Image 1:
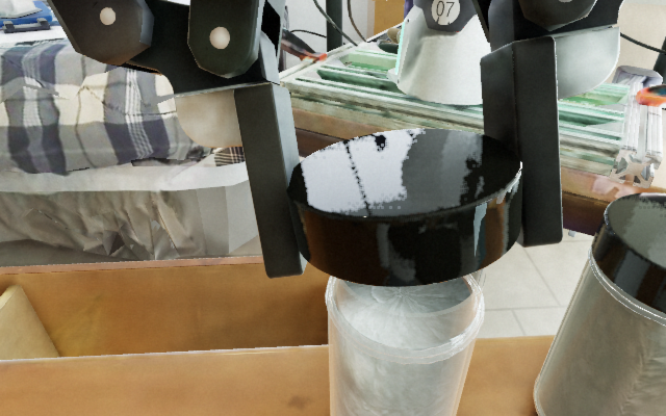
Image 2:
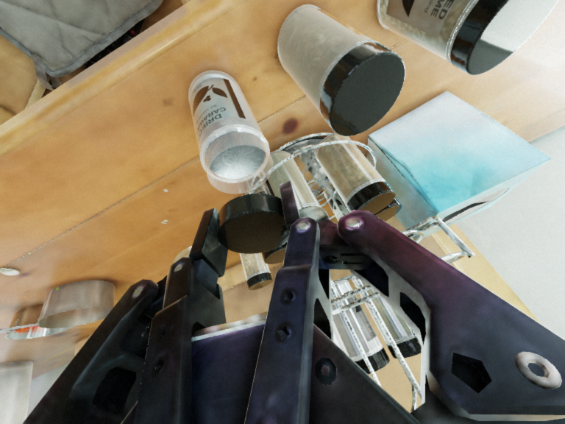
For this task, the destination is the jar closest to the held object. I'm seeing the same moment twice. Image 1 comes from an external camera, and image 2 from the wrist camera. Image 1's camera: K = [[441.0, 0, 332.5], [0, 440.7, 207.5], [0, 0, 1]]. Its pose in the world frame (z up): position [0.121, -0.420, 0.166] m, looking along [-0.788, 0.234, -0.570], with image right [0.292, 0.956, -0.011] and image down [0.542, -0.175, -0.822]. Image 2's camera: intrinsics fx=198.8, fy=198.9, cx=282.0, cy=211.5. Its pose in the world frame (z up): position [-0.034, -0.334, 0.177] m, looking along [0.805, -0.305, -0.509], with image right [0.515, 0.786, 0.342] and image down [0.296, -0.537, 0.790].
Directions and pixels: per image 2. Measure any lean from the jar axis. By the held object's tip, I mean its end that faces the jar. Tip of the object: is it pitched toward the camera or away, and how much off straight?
Away, 6°

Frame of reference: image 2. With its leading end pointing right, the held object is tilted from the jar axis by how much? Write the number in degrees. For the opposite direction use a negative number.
9

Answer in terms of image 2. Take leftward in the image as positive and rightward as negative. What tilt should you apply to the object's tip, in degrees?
9°

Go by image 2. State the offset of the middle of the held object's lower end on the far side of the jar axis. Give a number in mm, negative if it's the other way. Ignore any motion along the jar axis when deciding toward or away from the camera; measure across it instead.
16.7

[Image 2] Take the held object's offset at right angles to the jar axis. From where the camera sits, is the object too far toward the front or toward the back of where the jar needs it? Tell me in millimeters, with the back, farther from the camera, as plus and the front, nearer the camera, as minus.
+16.7 mm
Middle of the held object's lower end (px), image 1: [403, 221]
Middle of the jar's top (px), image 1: [407, 258]
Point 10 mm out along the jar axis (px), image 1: [410, 228]
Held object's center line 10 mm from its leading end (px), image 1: [399, 175]
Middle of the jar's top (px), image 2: [241, 171]
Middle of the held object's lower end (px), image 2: [255, 218]
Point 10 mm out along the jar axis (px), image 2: [245, 183]
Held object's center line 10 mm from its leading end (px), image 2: [256, 232]
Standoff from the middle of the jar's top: 24.2 mm
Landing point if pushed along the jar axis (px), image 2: [245, 189]
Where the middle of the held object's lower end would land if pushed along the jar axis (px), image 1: [394, 304]

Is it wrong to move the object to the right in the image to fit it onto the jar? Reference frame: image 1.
No

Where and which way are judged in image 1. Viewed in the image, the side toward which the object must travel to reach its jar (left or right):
Right

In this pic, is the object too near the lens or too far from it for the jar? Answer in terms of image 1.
Too near

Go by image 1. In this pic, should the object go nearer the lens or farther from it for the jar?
Farther
